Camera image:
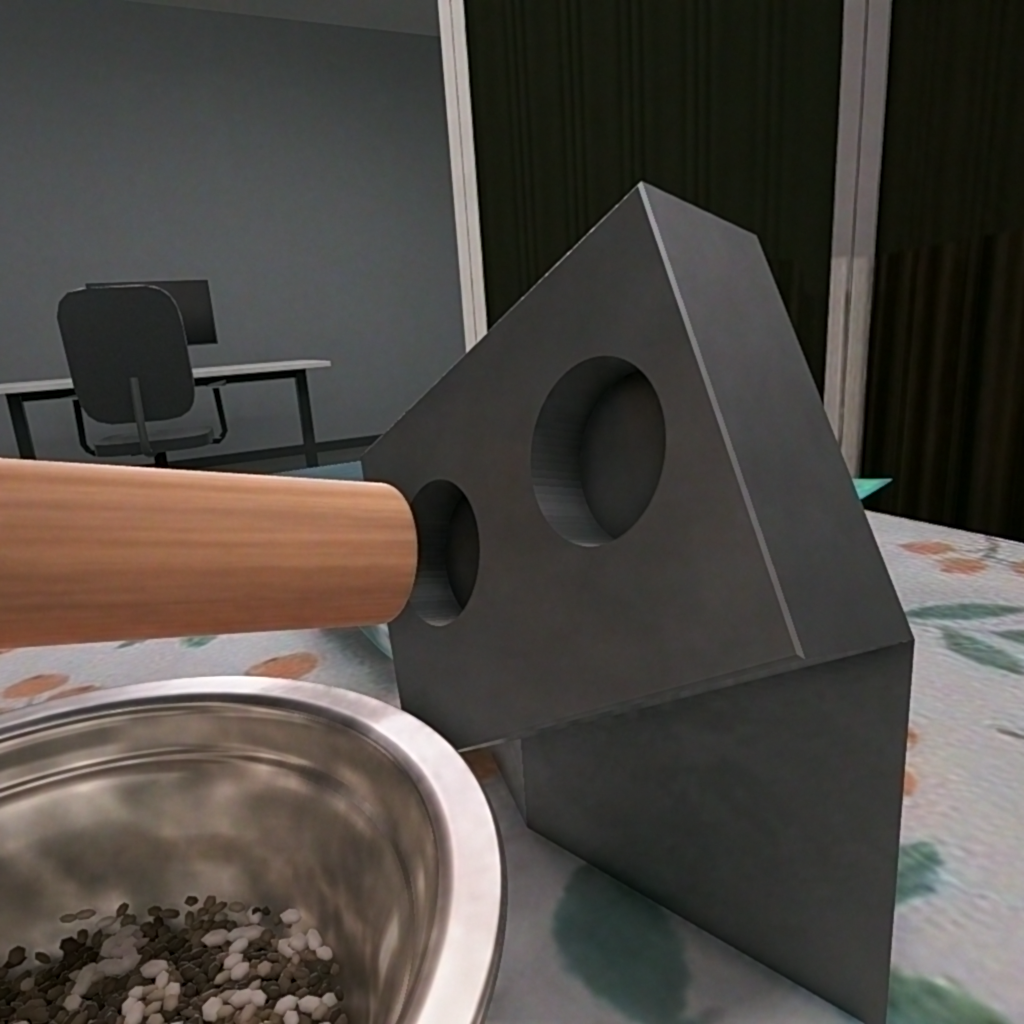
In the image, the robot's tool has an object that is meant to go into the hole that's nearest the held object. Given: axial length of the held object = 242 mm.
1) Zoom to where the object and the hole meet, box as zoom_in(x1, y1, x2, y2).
zoom_in(70, 280, 630, 840)
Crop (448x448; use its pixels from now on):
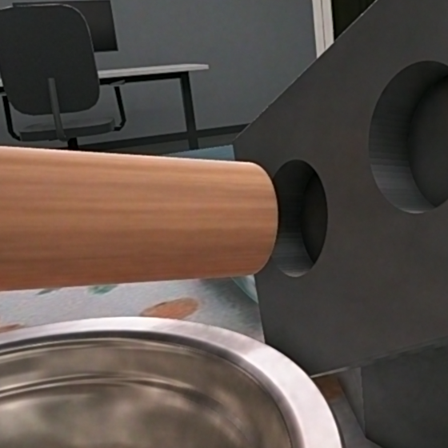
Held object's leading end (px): [251, 219]
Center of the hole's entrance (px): [293, 217]
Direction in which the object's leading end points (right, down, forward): [0.78, 0.03, 0.62]
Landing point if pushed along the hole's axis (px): [283, 218]
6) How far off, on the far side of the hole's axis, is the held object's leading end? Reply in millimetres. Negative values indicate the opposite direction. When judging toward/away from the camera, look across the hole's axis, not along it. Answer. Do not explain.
4.6
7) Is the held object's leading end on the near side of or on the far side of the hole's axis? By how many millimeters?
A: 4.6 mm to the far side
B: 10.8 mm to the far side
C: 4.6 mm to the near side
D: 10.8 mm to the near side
A
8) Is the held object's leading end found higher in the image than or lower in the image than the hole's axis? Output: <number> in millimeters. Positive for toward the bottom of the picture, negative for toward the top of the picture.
0.2
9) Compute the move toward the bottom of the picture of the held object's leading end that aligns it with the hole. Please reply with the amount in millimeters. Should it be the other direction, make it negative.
-0.2
